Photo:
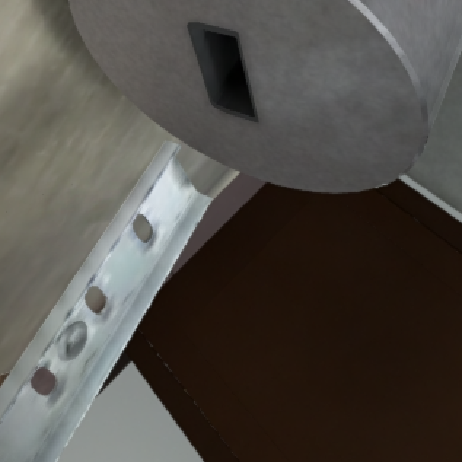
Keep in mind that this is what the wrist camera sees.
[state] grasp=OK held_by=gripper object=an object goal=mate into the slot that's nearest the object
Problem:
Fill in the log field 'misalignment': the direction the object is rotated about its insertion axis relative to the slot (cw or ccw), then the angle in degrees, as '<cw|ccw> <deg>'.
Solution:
ccw 8
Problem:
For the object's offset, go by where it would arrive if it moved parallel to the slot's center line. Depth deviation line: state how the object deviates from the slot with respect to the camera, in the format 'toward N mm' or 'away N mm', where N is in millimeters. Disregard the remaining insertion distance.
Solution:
away 6.6 mm
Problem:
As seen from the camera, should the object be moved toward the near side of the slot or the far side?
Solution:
near
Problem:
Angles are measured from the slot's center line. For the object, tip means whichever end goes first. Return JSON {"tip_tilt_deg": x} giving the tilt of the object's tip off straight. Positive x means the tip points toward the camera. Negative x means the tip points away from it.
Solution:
{"tip_tilt_deg": 2}
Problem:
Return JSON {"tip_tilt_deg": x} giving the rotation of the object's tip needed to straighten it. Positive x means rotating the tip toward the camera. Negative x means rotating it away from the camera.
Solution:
{"tip_tilt_deg": -2}
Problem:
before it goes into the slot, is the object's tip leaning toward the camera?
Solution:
yes
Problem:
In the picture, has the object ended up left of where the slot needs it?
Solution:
No
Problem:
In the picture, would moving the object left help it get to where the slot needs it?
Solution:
Yes
